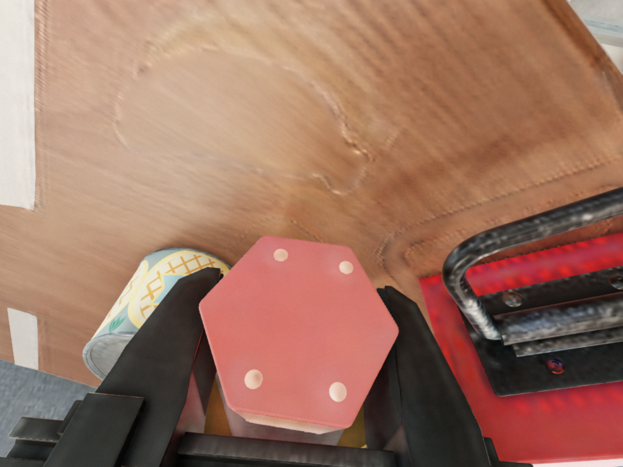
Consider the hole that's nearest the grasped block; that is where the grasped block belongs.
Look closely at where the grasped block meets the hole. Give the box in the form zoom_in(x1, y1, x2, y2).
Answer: zoom_in(140, 197, 410, 467)
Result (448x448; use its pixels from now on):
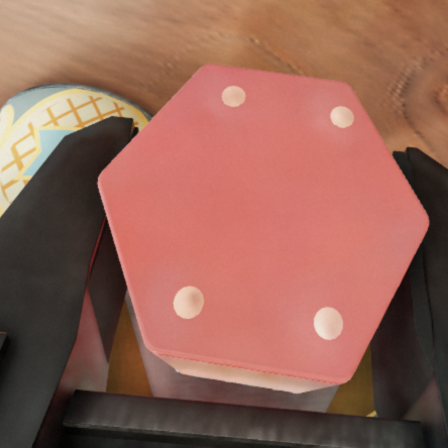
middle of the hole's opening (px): (252, 270)
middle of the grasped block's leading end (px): (253, 268)
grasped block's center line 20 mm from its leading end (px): (258, 240)
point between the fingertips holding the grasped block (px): (260, 182)
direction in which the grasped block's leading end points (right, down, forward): [-0.09, 0.55, 0.83]
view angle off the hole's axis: 15°
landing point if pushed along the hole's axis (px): (252, 272)

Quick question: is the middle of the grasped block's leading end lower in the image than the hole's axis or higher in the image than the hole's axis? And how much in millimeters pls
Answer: 0.5 mm lower

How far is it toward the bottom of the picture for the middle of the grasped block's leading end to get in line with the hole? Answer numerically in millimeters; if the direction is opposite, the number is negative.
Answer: -0.5

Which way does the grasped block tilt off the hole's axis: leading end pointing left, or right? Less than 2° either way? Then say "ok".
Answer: ok

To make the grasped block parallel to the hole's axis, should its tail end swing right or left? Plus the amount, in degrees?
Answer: 1° right

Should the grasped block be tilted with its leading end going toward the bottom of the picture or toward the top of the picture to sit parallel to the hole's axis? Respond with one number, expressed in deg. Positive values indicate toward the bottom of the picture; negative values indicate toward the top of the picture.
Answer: 3

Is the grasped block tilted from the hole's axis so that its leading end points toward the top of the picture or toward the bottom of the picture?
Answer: up
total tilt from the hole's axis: 3°
